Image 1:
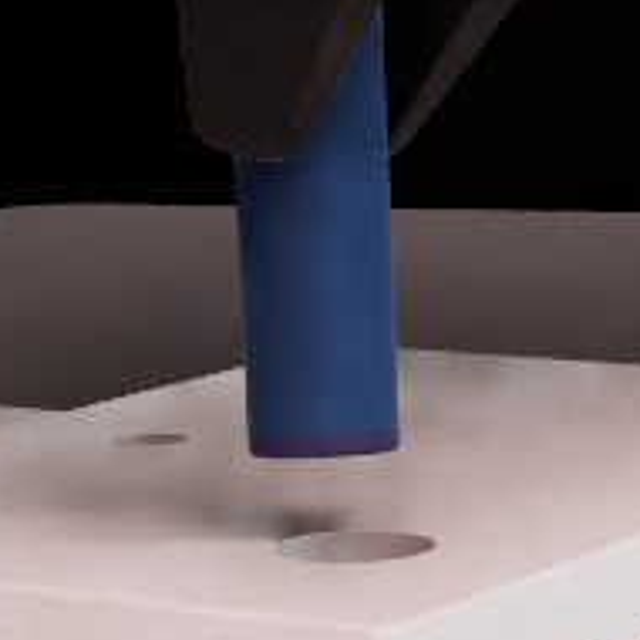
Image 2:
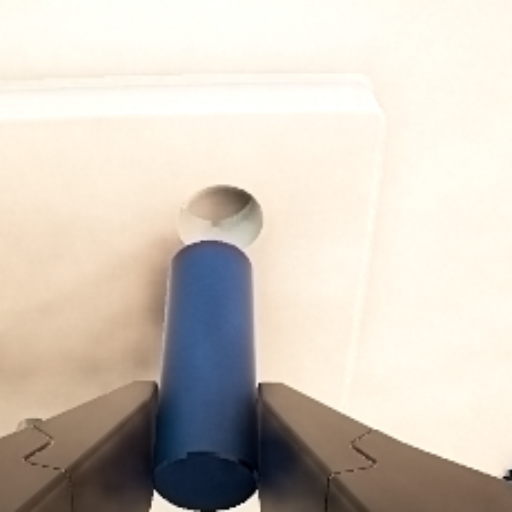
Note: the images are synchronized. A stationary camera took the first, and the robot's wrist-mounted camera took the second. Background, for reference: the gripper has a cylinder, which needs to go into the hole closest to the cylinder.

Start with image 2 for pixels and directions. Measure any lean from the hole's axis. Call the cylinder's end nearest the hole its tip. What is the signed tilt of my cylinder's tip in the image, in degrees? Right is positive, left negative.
5°

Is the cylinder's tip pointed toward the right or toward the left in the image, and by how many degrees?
Toward the right, 5°

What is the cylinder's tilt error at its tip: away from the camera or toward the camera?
The tip is off by 4° toward the camera.

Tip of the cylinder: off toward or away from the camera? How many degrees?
Toward, 4°

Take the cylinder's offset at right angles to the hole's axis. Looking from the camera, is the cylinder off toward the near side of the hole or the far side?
Far side

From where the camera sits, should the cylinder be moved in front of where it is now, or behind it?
in front

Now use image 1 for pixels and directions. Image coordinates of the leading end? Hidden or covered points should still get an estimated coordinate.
x=324, y=453

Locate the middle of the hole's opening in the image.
x=354, y=545

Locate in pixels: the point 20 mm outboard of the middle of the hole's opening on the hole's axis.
x=349, y=356

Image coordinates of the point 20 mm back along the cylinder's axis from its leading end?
x=316, y=263

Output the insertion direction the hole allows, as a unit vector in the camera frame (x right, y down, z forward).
[0.02, 0.98, 0.18]

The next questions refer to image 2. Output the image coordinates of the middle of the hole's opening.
x=220, y=222

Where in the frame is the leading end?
x=211, y=271

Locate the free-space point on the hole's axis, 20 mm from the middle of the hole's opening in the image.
x=229, y=284

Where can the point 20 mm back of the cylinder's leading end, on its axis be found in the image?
x=209, y=346

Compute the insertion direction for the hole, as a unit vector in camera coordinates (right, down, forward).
[-0.07, -0.53, 0.84]

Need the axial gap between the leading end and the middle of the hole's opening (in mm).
9.1

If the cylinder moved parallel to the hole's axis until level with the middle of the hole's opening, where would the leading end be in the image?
x=208, y=244

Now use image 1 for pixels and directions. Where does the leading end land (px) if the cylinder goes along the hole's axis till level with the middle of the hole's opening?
x=327, y=537

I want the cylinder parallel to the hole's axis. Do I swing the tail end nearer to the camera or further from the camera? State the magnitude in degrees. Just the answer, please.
6 degrees nearer

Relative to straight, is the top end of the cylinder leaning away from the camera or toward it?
It leans 6 degrees away from the camera.
